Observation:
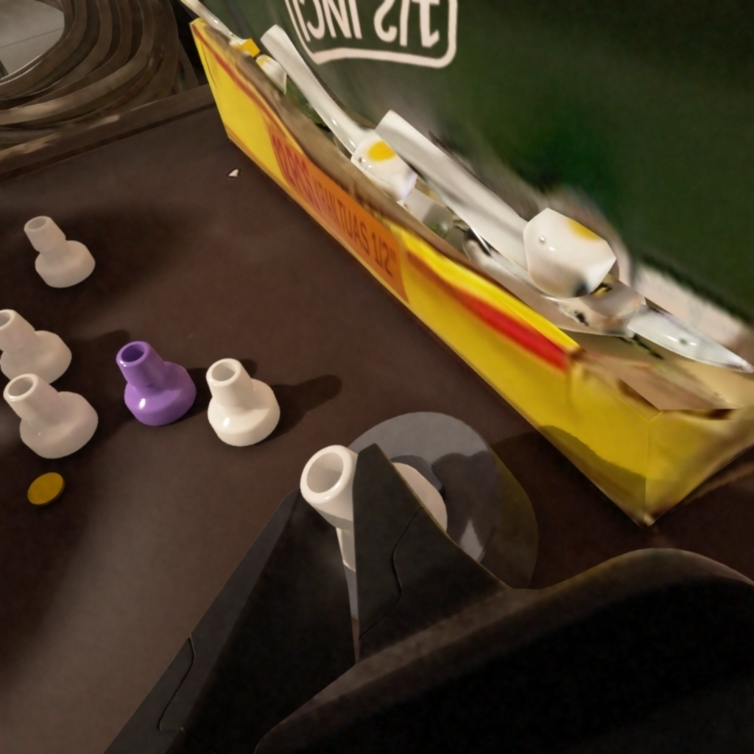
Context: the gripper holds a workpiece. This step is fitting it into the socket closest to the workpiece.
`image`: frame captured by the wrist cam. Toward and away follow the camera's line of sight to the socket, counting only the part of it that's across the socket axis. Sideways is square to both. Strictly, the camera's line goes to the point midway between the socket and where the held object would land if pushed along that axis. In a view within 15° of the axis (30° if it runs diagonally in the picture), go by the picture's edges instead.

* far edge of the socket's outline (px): (363, 479)
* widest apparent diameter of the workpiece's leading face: 113 px
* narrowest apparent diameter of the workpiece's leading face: 90 px
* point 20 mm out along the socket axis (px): (347, 465)
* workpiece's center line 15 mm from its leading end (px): (362, 501)
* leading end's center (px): (397, 529)
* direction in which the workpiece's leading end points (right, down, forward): [0.51, 0.56, 0.65]
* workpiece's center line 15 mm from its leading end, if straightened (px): (361, 501)
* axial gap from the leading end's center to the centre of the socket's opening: 3.0 mm
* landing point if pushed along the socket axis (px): (404, 534)
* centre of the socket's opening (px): (394, 504)

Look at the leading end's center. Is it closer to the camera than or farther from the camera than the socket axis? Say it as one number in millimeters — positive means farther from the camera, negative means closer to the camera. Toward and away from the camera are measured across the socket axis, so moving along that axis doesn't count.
-7.3

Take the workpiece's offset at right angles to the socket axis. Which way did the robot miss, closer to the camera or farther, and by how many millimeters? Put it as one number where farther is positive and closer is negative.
-7.3 mm

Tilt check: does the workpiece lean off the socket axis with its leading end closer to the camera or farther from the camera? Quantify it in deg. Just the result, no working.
1° farther
